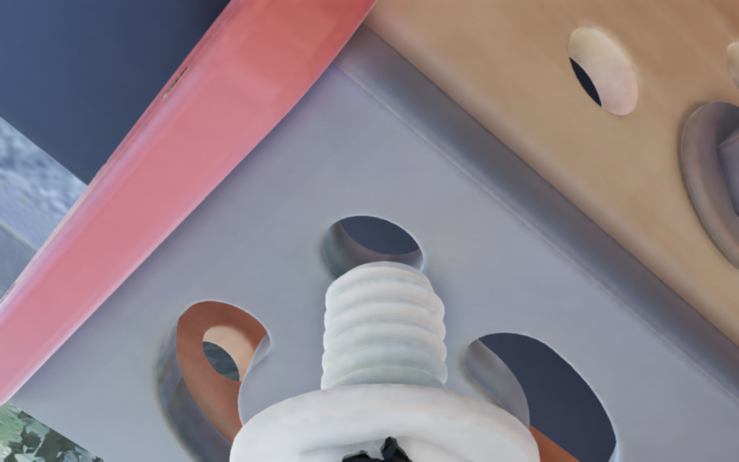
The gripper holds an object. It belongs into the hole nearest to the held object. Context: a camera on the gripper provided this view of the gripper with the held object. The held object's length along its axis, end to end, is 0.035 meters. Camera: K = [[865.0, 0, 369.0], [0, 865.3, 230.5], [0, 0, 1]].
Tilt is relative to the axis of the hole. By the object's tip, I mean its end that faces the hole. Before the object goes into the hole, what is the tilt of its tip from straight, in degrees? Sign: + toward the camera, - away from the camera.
+5°
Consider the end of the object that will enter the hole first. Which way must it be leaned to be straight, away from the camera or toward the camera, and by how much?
Away from the camera, 5°
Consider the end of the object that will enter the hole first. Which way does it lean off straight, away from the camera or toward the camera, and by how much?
Toward the camera, 5°
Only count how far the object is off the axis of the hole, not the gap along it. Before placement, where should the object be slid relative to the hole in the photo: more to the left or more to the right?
It should be slid more to the left.
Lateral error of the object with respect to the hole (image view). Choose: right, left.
Right
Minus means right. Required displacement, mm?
3 mm
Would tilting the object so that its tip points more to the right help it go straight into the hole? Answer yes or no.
yes
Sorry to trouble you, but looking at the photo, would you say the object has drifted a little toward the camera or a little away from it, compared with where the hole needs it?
toward
